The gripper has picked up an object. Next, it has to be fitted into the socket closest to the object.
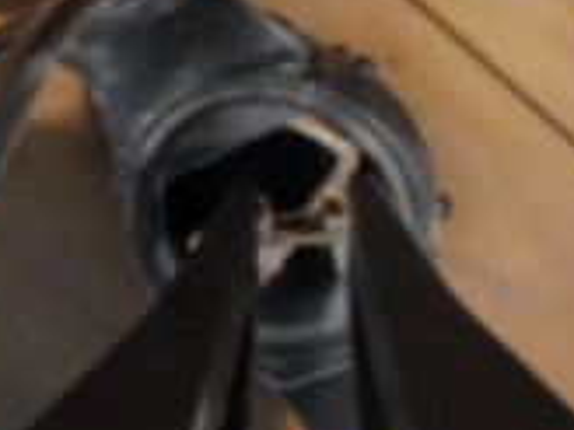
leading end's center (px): [302, 222]
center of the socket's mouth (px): [271, 224]
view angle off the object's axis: 53 degrees
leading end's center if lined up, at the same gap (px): [267, 238]
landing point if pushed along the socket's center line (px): [304, 209]

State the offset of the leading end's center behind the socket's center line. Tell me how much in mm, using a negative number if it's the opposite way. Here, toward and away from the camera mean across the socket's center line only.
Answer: -3.6

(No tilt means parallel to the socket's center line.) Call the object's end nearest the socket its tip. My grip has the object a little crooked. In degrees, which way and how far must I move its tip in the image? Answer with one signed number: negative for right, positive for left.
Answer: -8°

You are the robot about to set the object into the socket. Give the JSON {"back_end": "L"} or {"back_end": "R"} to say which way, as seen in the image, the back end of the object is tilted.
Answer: {"back_end": "R"}

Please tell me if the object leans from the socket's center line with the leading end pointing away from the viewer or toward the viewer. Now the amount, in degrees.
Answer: toward, 20 degrees

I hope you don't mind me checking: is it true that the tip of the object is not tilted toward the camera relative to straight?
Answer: No
